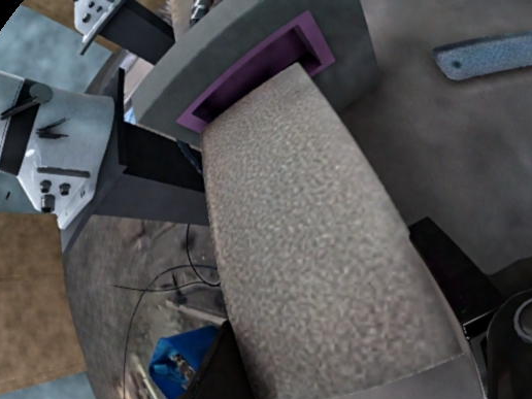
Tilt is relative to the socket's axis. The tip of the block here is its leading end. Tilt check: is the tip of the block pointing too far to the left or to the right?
right
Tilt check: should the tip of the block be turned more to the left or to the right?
left
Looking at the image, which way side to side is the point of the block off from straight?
Right
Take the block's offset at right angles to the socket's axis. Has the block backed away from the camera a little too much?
Yes
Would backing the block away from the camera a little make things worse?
Yes
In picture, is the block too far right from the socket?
No
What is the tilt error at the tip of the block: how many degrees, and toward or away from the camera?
15° away from the camera
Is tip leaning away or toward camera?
away
